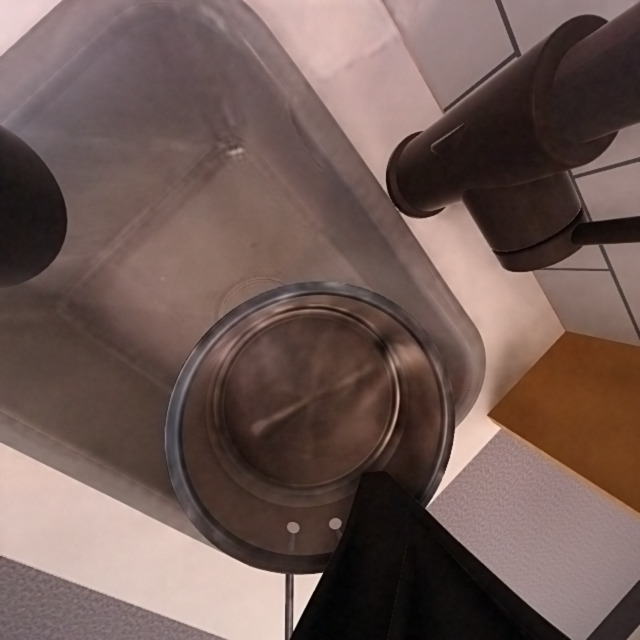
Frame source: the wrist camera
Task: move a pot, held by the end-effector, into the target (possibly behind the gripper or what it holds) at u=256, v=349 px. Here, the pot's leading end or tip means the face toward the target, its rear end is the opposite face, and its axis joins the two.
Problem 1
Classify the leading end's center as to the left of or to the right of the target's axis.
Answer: Right
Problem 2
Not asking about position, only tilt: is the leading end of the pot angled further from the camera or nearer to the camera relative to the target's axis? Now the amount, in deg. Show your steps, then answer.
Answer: Leading end at (311, 400)
20 mm back along its center line: (318, 418)
If it were straight, that would be at (323, 426)
The difference has a component of 9.0 px nearer to the camera
At about 2.31 px/mm, that's 9.0 / 2.31 = 3.9 mm
Its rear end leans asin(3.9 / 20) = 11° that way, so its leading end points further from the camera
=> 11° further
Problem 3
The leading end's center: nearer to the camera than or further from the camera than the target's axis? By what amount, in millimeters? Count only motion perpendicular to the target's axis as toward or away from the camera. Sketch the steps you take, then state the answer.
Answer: Leading end at (311, 400), target at (256, 349)
Gap along the axis ≈ 9.9 mm
Pushed straight in, it lands at (307, 390)
Its miss has a component of 54.8 px further from the camera
Scale that way ≈ 1.99 px/mm
Offset = 54.8 / 1.99 = 27.5 mm
=> 27.5 mm further
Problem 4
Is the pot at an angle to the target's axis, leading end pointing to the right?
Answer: Yes
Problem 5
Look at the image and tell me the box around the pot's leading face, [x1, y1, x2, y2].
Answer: [213, 307, 398, 493]
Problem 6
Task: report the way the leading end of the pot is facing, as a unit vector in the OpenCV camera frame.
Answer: [-0.17, -0.02, 0.99]
